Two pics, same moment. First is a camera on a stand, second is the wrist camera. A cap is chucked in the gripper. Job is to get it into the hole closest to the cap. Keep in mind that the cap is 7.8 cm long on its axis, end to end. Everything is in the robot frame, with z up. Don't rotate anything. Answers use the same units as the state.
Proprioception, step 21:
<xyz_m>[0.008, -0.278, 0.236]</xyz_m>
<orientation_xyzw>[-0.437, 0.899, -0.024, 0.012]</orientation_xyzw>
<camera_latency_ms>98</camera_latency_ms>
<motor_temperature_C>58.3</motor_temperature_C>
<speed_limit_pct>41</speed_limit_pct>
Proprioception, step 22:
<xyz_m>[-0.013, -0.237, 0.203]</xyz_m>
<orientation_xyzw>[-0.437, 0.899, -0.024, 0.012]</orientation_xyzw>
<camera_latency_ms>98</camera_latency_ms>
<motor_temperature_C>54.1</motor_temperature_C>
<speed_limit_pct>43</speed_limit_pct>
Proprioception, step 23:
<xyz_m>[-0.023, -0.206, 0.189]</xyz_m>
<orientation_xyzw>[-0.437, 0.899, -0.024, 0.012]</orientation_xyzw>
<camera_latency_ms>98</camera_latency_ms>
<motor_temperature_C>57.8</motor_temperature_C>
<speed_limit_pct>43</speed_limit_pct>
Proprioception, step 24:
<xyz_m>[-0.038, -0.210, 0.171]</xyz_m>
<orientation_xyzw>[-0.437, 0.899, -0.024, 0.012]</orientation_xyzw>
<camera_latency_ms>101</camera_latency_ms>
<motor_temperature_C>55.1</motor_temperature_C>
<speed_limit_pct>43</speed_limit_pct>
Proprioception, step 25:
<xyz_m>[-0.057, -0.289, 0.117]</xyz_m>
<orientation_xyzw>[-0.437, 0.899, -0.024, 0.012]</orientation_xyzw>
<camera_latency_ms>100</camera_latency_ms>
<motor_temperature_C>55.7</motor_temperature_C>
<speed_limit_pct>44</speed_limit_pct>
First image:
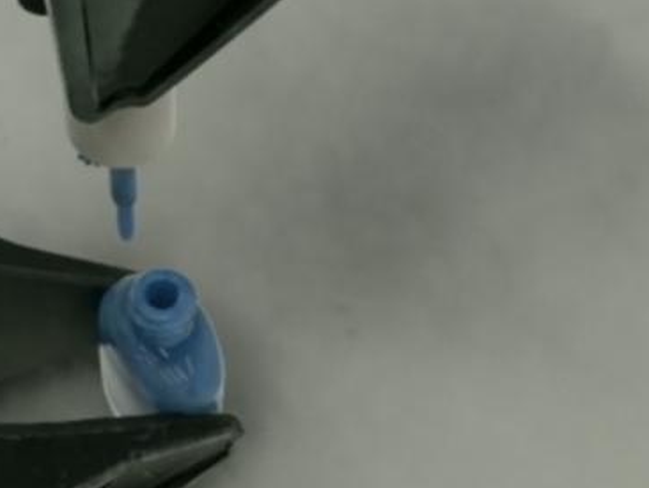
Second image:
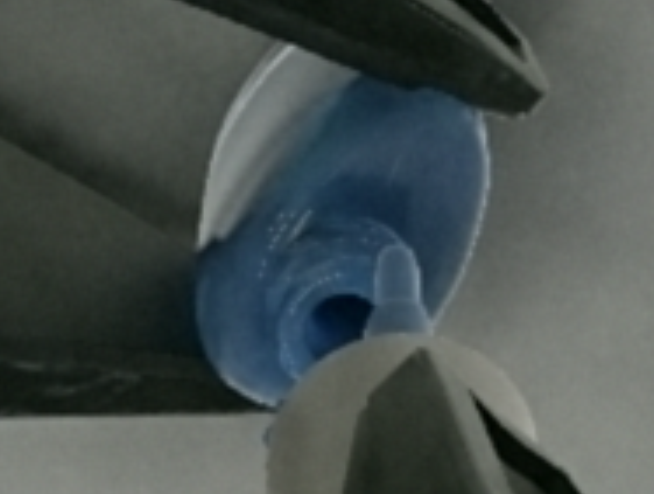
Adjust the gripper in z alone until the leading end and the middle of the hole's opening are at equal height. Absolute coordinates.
[-0.057, -0.289, 0.110]

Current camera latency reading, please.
100 ms

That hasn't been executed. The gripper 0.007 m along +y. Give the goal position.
[-0.057, -0.282, 0.117]
